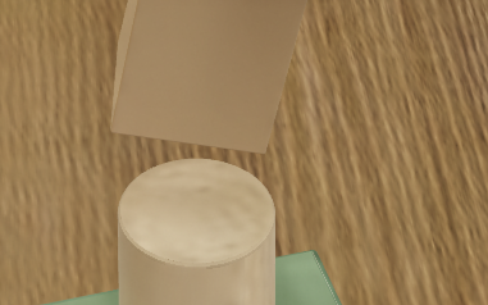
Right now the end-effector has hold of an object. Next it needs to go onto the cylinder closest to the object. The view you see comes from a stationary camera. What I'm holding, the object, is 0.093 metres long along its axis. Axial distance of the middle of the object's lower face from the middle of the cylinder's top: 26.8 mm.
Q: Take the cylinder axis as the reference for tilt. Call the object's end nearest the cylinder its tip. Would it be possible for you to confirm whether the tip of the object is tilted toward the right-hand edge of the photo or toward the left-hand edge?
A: It is tilted toward the left-hand edge.
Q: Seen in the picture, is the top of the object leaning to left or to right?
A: right
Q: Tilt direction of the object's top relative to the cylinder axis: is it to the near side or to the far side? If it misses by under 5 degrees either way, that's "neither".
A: near side
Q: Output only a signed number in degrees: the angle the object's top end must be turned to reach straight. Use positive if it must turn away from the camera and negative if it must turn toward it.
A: 8
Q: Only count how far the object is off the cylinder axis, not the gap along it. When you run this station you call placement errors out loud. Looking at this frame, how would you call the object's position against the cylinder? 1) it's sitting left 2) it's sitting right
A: 1
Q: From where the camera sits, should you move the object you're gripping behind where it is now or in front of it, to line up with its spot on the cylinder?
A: Behind
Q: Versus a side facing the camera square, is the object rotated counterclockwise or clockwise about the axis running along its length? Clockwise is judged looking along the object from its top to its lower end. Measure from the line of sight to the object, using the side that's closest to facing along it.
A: counterclockwise
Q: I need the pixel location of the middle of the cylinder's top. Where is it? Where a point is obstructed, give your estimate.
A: (196, 209)
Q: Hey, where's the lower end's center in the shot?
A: (189, 104)
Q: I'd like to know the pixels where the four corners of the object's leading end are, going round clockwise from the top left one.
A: (115, 54), (266, 75), (265, 155), (109, 134)
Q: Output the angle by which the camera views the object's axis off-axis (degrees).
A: 42 degrees
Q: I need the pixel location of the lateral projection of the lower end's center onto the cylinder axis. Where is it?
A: (195, 97)
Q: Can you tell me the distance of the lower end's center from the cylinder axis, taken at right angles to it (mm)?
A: 2 mm
